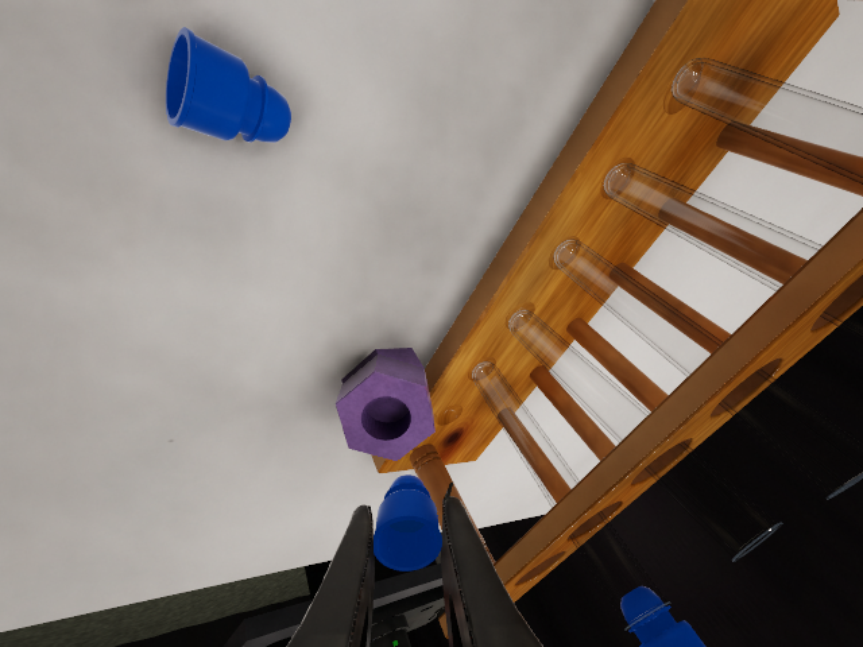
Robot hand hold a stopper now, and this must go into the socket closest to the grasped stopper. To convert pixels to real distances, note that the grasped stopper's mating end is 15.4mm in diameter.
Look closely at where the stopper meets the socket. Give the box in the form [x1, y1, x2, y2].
[270, 360, 500, 590]
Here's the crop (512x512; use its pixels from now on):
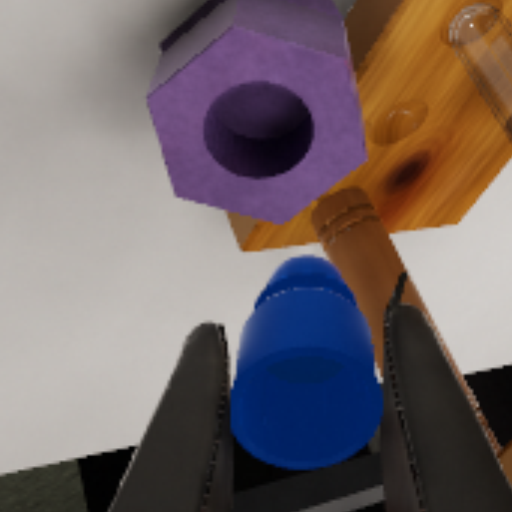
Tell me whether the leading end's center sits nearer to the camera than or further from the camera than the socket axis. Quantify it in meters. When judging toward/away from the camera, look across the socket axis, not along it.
0.0021 m further
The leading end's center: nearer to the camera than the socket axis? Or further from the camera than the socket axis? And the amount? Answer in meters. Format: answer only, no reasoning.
0.0021 m further
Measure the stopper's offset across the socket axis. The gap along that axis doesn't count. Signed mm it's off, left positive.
-7.9 mm
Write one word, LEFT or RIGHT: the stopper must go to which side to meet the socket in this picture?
LEFT
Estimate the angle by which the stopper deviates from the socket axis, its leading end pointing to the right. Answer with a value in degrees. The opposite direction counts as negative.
0
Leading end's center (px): [305, 279]
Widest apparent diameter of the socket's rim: 111 px
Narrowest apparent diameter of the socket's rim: 97 px
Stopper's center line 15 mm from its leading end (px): [305, 372]
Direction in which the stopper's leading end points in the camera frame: [-0.06, -0.29, 0.96]
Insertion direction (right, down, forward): [-0.05, -0.30, 0.95]
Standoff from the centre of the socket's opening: 0.0315 m
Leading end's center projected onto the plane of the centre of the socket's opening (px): [306, 144]
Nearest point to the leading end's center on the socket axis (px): [244, 263]
